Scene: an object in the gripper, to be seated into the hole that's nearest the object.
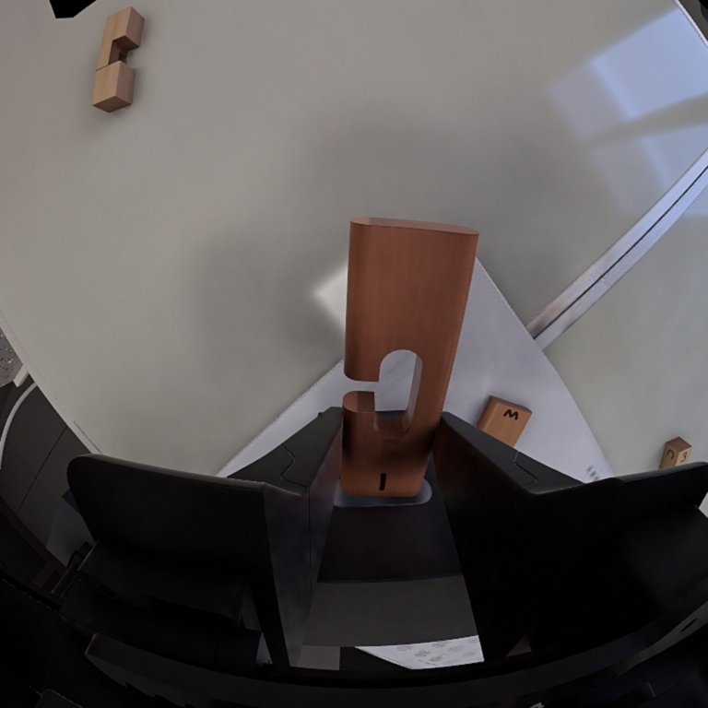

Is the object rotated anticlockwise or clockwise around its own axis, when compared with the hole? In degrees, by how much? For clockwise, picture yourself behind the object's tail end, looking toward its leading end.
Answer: Clockwise, 1°
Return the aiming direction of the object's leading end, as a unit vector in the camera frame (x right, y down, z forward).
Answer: [-0.05, 0.85, 0.53]
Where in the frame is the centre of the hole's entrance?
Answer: x=380, y=491
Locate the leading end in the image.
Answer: x=380, y=485
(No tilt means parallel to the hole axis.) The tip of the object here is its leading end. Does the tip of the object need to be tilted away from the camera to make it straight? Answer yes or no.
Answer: no
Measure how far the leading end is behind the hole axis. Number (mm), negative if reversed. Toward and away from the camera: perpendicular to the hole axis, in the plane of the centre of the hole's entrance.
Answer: -1.6
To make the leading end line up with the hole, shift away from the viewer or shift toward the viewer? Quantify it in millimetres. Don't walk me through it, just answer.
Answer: Away, 1.6 mm
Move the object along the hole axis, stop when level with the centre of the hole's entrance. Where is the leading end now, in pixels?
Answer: x=380, y=493
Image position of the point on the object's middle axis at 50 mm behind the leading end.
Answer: x=397, y=371
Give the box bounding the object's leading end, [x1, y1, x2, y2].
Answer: [339, 474, 419, 497]
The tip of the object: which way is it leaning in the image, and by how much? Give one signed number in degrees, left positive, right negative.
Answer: 5°
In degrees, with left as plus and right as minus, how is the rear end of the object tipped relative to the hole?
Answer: -5°
